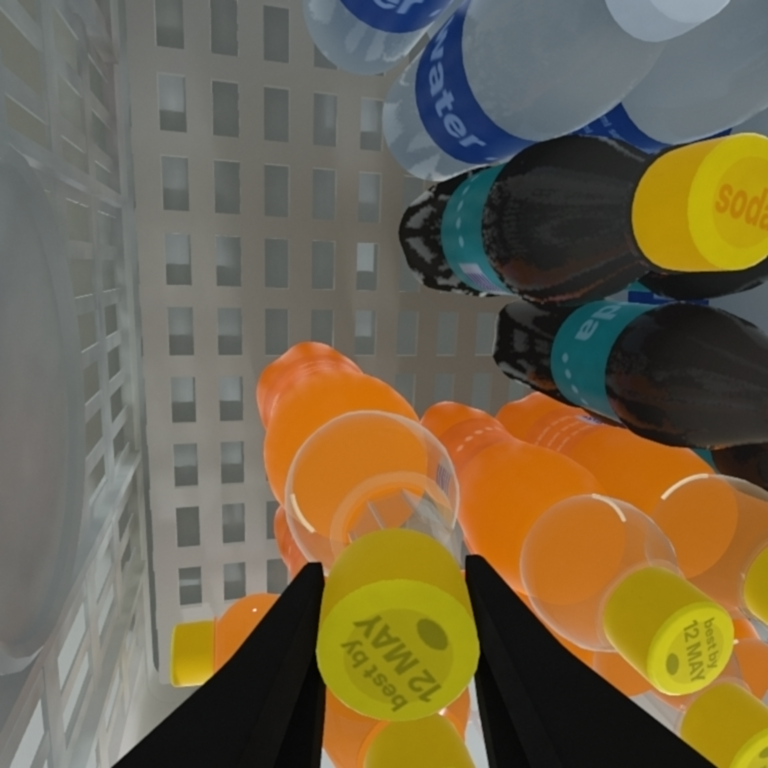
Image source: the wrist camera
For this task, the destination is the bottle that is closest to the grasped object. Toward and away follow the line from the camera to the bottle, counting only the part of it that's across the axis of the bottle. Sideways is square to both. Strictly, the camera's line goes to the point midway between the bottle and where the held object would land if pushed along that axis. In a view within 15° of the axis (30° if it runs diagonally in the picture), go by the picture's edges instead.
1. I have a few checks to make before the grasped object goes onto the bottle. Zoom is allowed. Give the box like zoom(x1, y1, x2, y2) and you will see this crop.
zoom(220, 460, 510, 750)
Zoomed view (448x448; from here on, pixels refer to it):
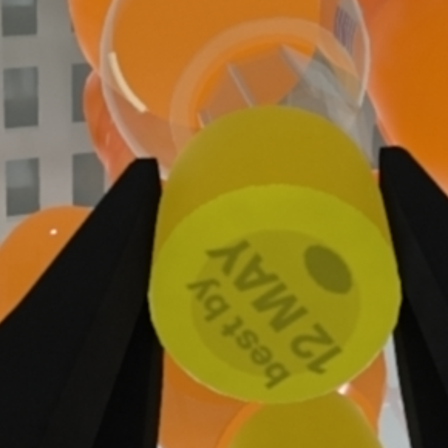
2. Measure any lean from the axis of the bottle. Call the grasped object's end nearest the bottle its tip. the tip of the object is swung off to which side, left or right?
right
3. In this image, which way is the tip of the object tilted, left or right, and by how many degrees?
Right, 13 degrees
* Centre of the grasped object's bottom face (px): [270, 203]
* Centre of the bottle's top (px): [298, 162]
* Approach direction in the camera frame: [-0.26, -0.21, 0.94]
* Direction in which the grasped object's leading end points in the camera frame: [-0.01, -0.22, 0.98]
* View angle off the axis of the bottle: 35 degrees
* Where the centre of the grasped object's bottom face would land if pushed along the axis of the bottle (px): [253, 169]
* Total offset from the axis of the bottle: 6.6 mm
